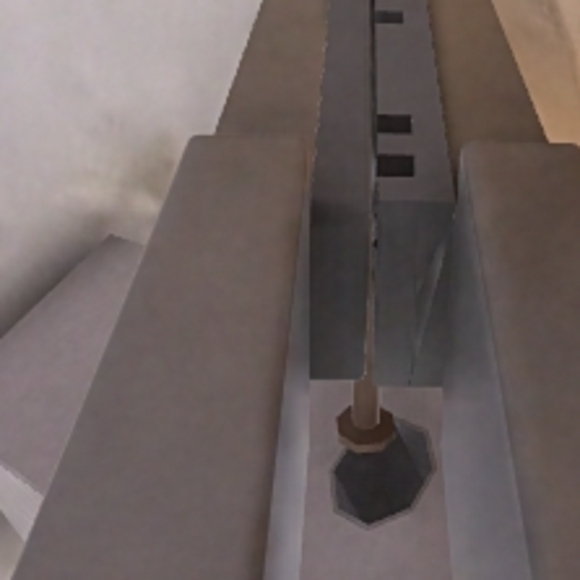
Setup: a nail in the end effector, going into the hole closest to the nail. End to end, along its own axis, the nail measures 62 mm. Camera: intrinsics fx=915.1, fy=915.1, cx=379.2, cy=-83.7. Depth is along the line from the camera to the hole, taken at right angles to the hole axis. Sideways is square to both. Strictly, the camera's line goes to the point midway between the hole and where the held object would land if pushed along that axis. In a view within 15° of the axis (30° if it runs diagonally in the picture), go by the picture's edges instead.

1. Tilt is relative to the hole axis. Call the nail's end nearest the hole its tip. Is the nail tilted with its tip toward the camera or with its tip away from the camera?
It's tilted 2° with its tip toward the camera.

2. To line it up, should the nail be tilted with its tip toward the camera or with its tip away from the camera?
Tilt it 2° with its tip away from the camera.

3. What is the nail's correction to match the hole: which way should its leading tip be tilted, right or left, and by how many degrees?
Right, 25 degrees

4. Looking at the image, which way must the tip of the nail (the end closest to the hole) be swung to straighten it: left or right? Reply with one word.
right
